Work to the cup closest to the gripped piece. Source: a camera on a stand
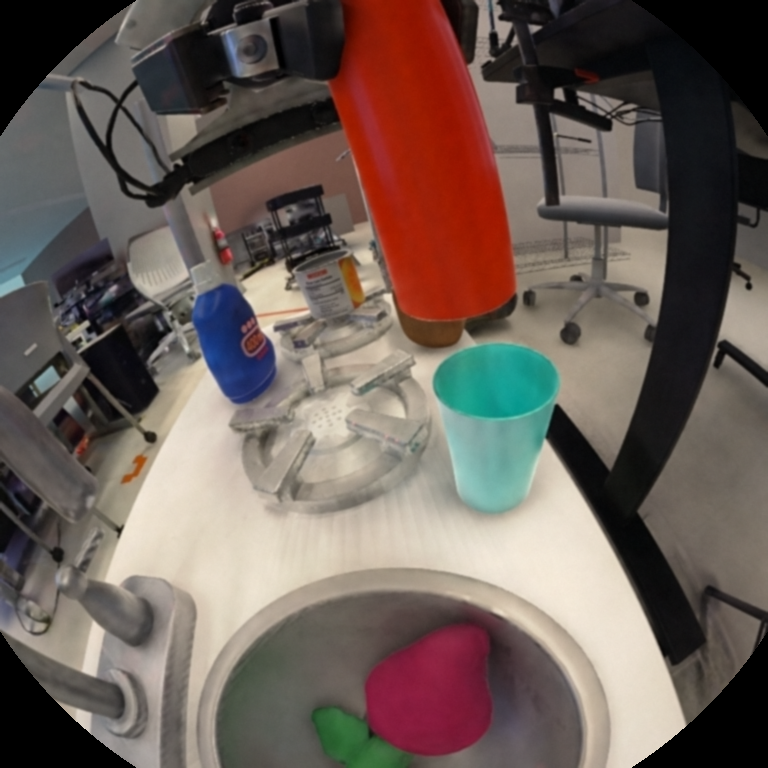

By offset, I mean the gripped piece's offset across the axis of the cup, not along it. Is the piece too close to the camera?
Yes.

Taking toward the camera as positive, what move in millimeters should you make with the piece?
-7.8 mm

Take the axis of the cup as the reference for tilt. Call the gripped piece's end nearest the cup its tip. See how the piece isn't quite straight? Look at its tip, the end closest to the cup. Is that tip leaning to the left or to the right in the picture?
Right

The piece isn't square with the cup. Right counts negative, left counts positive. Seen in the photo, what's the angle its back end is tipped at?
3°

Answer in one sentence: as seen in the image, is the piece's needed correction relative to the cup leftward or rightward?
Its needed correction is rightward.

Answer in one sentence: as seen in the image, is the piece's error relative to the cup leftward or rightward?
Its error is leftward.

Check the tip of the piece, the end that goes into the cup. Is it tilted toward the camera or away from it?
Away from it
